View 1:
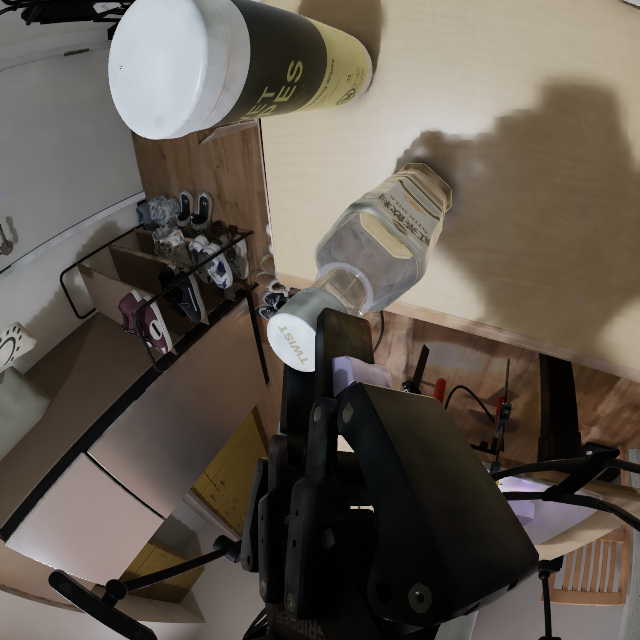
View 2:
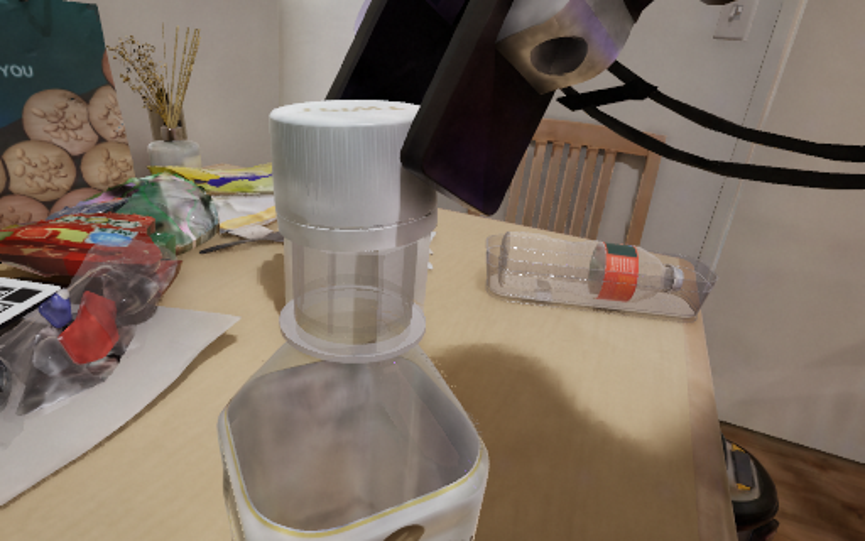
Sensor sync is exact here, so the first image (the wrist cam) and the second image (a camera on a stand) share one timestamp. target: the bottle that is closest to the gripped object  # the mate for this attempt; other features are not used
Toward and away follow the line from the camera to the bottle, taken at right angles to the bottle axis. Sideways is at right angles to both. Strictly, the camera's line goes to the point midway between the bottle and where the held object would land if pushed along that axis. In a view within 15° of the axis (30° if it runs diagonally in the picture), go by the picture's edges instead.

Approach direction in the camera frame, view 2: [-0.09, 0.91, 0.40]
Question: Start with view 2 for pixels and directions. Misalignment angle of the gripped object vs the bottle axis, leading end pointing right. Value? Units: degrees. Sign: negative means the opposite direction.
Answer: 4.9
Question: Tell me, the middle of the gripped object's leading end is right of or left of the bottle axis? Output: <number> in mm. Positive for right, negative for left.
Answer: 0.6
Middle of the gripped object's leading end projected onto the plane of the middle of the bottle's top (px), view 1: (323, 315)
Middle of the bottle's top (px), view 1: (325, 313)
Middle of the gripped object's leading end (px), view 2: (359, 220)
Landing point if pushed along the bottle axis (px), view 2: (358, 234)
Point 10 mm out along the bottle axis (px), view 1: (315, 326)
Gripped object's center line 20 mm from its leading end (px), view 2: (352, 118)
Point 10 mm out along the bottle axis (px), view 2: (357, 184)
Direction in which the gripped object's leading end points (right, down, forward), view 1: [0.51, -0.50, 0.70]
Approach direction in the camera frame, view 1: [0.45, -0.57, 0.69]
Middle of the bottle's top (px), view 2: (356, 231)
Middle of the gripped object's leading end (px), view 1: (320, 318)
